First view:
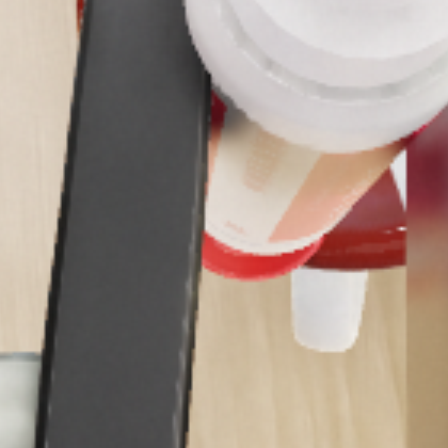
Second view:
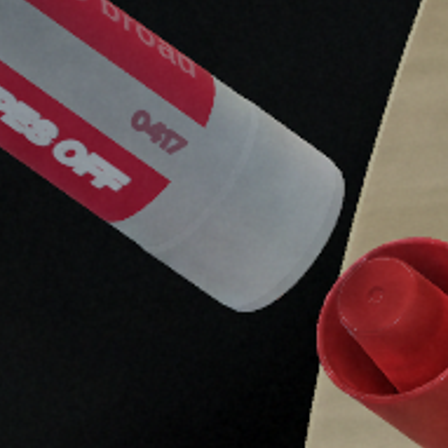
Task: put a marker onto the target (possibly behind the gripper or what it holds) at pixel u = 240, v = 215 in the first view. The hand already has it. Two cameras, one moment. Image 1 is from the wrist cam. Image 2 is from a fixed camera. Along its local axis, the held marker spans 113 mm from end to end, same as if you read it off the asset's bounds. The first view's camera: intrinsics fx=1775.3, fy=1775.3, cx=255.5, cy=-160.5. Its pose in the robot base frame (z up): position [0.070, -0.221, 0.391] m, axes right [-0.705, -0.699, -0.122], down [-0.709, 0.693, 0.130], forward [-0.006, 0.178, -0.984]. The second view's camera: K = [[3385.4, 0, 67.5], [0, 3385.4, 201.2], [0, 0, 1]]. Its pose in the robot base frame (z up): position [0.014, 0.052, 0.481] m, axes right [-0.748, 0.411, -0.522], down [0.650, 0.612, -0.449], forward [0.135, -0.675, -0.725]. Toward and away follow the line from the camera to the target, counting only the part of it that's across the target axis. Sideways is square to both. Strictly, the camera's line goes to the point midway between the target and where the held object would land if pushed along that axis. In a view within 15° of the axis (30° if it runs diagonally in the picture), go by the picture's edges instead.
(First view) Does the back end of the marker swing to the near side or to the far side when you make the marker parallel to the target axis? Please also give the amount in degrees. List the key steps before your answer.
Leading end at (266, 162)
50 mm back along its center line: (297, 85)
If it were straight, that would be at (185, 375)
The difference has a component of 285.3 px to the near side
At about 13.1 px/mm, that's 285.3 / 13.1 = 21.8 mm
Its back end leans asin(21.8 / 50) = 26° that way, so its leading end points to the far side
So: 26° to the far side

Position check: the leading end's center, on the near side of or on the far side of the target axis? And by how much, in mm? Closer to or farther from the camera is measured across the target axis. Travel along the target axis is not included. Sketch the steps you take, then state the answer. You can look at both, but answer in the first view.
The first view: leading end at (266, 162), target at (240, 215)
The second view: leading end at (286, 238), target at (374, 294)
Let g be the gap along the axis, d the offset away from the first view's camera, and s the offset to the right in the first view
s ≈ 0.5 mm
In the first view it looks -5.8 mm out along the axis: 0.36 g + 0.93 d = -5.8
In the second view it looks 10.4 mm out along the axis: 0.62 g - 0.75 d + 0.23 s = 10.4
Solving: g = 6.2 mm, d = -8.6 mm
So: 8.6 mm to the near side
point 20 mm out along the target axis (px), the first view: (212, 288)
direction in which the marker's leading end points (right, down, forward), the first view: [-0.04, 0.29, 0.96]
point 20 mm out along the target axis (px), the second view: (280, 205)
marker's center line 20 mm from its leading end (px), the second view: (135, 132)
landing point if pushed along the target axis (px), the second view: (314, 265)
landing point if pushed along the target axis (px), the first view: (273, 143)
